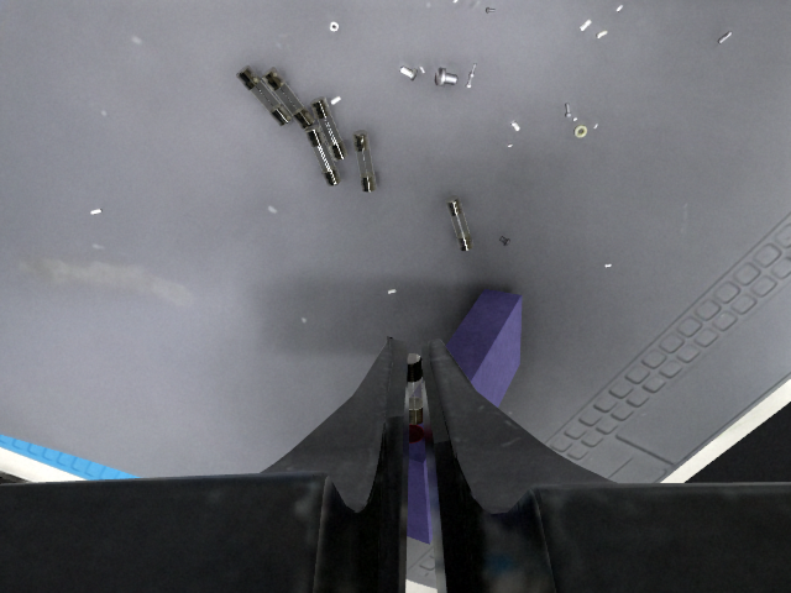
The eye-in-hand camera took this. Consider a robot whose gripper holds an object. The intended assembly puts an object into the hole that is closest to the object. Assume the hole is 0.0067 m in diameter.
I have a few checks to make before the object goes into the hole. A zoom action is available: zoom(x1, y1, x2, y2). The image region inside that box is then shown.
zoom(340, 350, 480, 490)
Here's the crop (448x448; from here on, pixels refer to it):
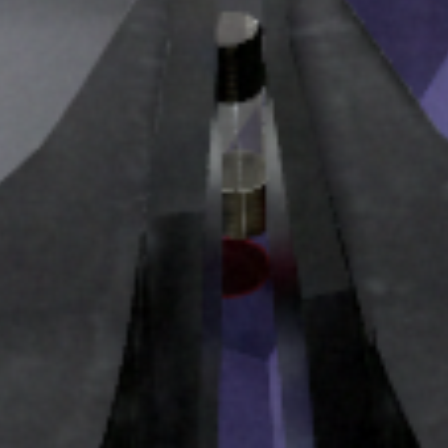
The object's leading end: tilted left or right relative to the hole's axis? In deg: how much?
0°
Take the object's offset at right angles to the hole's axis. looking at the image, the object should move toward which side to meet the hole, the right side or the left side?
the left side
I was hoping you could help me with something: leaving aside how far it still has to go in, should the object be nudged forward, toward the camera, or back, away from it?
back
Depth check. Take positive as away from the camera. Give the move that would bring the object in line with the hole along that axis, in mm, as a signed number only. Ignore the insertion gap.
+3.1
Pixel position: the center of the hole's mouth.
(228, 266)
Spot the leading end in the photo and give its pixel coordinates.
(242, 220)
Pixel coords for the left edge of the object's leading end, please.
(211, 223)
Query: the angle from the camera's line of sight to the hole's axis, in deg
46°
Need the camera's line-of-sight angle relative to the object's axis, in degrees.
48°
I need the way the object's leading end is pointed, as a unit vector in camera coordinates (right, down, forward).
[0.08, 0.85, 0.51]
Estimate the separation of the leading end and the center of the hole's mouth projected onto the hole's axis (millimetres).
7.9 mm
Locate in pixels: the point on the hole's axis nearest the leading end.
(221, 196)
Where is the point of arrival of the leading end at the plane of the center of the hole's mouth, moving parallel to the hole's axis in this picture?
(248, 291)
